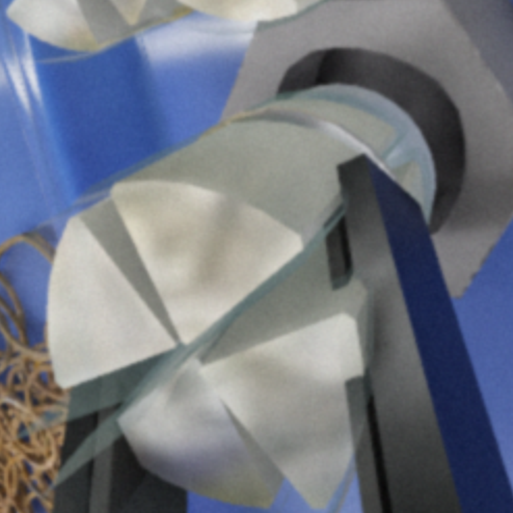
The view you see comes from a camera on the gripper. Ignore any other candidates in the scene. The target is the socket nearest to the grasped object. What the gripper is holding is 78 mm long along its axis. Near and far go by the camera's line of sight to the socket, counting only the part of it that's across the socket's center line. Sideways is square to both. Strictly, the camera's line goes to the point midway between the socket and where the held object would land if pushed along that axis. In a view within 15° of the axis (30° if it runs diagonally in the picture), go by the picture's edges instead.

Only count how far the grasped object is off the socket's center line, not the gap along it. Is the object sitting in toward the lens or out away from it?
out
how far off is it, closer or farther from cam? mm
farther, 3.9 mm
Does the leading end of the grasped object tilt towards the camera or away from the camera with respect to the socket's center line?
Away
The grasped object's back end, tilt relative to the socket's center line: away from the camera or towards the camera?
Towards
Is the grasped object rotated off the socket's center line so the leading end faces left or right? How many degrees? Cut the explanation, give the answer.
Left, 1°
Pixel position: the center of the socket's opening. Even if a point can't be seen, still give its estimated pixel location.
(361, 148)
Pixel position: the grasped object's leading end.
(344, 172)
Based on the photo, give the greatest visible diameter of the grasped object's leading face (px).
185 px
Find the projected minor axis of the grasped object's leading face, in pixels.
167 px
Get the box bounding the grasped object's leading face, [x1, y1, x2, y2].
[259, 82, 435, 259]
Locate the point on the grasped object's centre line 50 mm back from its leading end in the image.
(251, 281)
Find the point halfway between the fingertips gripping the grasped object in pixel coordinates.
(248, 249)
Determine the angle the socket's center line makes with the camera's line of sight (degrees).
31°
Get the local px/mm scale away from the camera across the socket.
4.2
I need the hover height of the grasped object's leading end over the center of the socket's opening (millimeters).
5.0 mm
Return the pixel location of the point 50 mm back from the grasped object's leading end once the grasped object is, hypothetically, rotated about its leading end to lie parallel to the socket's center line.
(211, 312)
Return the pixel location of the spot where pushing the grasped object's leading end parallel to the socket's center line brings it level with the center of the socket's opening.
(353, 162)
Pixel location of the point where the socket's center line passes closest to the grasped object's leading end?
(352, 157)
